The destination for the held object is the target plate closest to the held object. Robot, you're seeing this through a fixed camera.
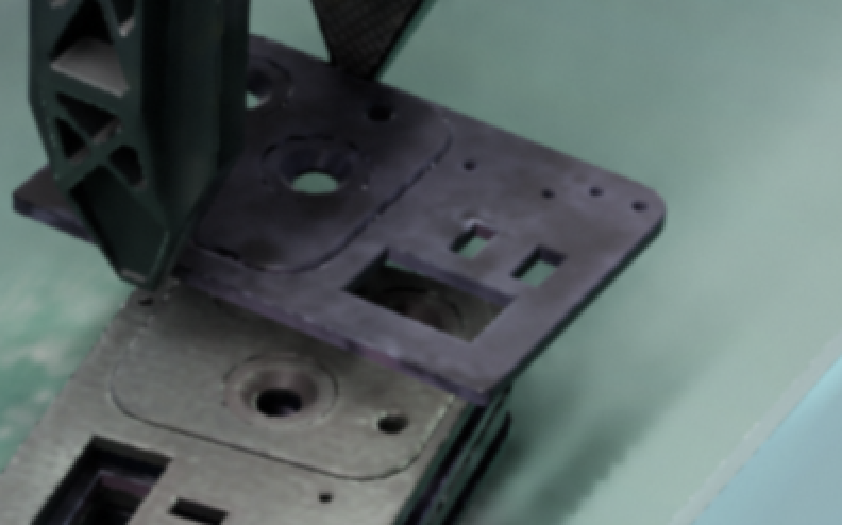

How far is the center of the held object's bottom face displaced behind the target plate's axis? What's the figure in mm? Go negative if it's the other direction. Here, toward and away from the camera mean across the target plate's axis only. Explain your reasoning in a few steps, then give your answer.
Bottom at (345, 210), target plate at (309, 350)
Gap along the axis ≈ 12.0 mm
Pushed straight on, it lands at (344, 280)
Its miss has a component of 70.1 px away from the viewer
Scale that way ≈ 4.73 px/mm
Offset = 70.1 / 4.73 = 14.8 mm
=> 14.8

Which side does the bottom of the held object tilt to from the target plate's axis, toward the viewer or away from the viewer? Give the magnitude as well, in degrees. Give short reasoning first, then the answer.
If it were straight, the held object would be seen about 52° from end-on
It's seen about 53° from end-on
Its rear end leans 53 - 52 = 1° away from the viewer, so its bottom points toward the viewer
=> Toward, 1°

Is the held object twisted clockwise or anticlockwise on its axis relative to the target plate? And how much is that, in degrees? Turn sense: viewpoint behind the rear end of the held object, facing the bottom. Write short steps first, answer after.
Across its bottom, its midline runs from (115, 117) to (586, 308)
Matched to the target plate, that would run from (92, 141) to (607, 282)
So it's rolled about 10° clockwise
=> Clockwise, 10°

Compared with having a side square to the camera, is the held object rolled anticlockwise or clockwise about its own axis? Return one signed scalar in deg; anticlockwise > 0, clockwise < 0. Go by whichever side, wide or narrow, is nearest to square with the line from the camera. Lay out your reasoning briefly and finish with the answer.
Across its bottom, its midline runs from (115, 117) to (586, 308)
Square to the camera, that would run from (65, 201) to (625, 219)
So it's rolled about 32° clockwise
=> -32
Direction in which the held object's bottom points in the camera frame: [-0.01, 0.79, 0.62]
